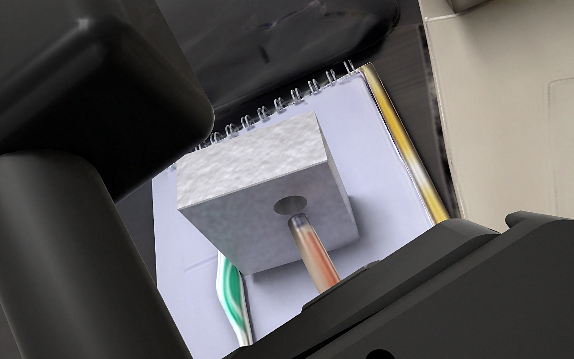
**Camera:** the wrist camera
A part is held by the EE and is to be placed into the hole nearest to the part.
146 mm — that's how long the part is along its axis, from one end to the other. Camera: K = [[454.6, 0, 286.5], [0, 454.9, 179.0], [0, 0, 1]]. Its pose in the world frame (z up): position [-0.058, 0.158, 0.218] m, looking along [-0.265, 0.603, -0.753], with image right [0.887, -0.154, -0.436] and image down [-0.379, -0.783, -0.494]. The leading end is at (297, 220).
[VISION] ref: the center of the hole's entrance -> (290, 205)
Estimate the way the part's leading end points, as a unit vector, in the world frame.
[-0.24, 0.97, -0.05]
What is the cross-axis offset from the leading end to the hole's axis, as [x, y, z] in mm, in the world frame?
[1.1, 0.0, 8.0]
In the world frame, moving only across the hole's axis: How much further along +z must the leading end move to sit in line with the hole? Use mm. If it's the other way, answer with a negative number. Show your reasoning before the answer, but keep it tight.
Move right ≈ -1.6 mm, along [0.94, 0.00, -0.33]
Move farther from the camera ≈ -8.0 mm, along [-0.33, 0.00, -0.94]
z: -1.6 × -0.33 + -8.0 × -0.94 = 8.0 mm
=> 8.0
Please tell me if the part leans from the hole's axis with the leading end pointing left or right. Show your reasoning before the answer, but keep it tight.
Leading end at (297, 220)
30 mm back along its center line: (324, 274)
If it were straight, that would be at (309, 283)
The difference has a component of 16.1 px right
At about 2.52 px/mm, that's 16.1 / 2.52 = 6.4 mm
Its tail end leans asin(6.4 / 30) = 12° that way, so its leading end points left
=> left
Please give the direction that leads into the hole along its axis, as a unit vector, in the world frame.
[0.00, 1.00, 0.00]
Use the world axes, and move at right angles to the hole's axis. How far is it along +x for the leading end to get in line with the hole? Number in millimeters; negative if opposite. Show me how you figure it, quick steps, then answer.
Move right ≈ -1.6 mm, along [0.94, 0.00, -0.33]
Move farther from the camera ≈ -8.0 mm, along [-0.33, 0.00, -0.94]
x: -1.6 × 0.94 + -8.0 × -0.33 = 1.1 mm
=> 1.1
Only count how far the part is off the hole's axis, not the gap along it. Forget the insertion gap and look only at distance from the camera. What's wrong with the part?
Too far from the camera.
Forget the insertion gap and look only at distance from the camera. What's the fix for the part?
Move it toward the camera.
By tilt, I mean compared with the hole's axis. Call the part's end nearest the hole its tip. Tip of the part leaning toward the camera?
No
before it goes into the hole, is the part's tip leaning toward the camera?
no
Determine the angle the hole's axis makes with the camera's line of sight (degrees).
56°
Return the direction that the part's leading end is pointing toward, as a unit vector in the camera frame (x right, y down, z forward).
[-0.34, -0.64, 0.69]
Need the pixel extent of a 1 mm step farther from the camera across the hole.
1.3
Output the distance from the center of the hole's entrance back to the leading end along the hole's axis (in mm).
3.1 mm
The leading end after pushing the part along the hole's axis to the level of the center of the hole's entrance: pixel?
(295, 214)
